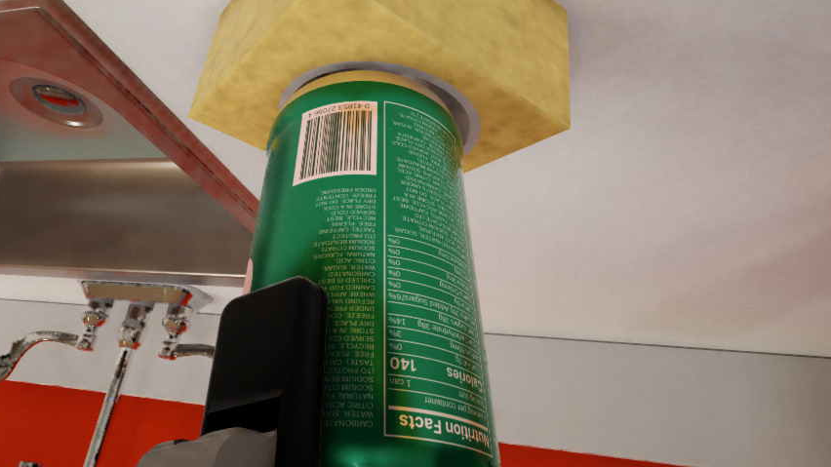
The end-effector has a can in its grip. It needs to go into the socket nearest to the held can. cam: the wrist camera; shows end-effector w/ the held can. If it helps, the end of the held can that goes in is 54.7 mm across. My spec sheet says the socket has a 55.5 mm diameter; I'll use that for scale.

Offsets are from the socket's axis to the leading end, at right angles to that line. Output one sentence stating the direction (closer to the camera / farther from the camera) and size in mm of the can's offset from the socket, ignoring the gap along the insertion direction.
The can is 6.7 mm closer to the camera.
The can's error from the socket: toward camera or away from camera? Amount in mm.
Toward camera, 6.7 mm.
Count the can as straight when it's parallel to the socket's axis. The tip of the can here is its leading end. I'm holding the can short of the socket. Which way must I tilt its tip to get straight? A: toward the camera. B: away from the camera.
A
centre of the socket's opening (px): (378, 125)
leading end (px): (365, 136)
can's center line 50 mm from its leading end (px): (360, 294)
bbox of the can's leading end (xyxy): [276, 68, 455, 188]
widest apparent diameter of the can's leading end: 180 px
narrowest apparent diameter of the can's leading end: 120 px
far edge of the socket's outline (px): (371, 167)
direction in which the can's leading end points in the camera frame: [0.03, -0.80, 0.60]
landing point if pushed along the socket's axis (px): (369, 112)
